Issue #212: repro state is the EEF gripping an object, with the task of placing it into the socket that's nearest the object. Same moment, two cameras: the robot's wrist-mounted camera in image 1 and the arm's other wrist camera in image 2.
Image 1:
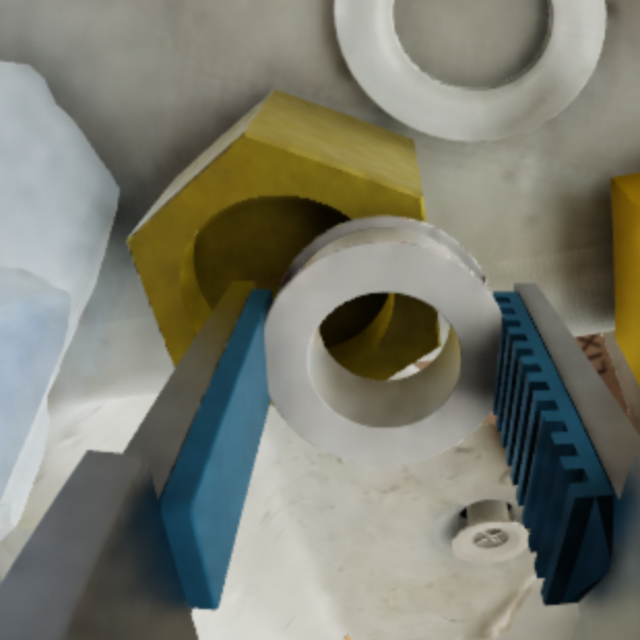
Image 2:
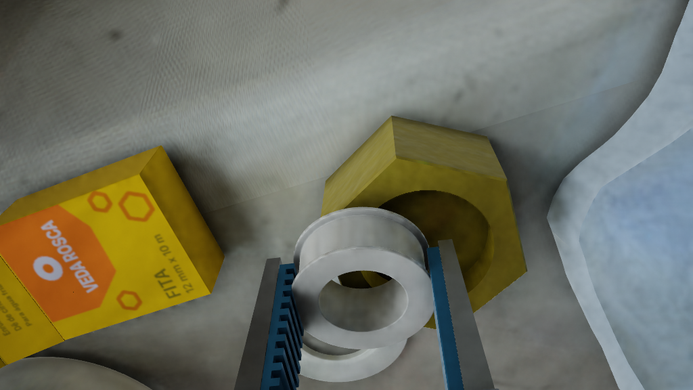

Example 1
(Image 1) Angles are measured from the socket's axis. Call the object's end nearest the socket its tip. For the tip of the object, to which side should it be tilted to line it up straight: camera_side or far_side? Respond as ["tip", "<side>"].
["tip", "camera_side"]
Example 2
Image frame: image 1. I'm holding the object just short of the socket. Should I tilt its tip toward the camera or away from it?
Toward the camera.
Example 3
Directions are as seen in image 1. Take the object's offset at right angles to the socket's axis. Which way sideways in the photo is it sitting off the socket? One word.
right
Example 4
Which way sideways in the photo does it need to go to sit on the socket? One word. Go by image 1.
left
